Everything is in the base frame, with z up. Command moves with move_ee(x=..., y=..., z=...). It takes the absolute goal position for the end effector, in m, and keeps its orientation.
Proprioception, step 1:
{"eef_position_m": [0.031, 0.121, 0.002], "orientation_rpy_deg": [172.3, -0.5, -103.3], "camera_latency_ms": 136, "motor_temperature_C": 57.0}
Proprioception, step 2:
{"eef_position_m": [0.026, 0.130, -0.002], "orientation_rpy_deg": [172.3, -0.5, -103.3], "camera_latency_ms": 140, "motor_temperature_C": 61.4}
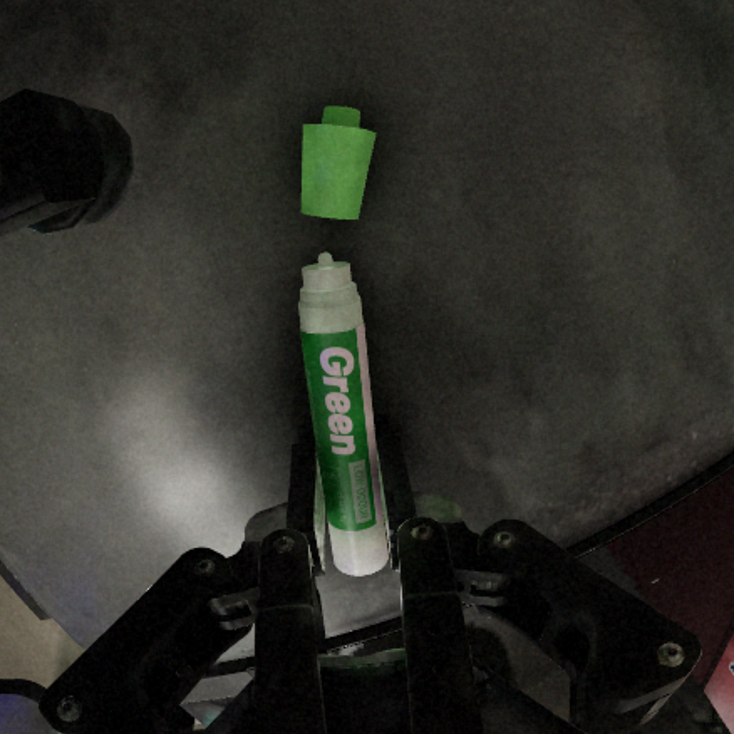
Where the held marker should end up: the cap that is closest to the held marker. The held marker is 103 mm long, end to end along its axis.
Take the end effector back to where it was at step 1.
move_ee(x=0.031, y=0.121, z=0.002)
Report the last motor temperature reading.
61.4 C
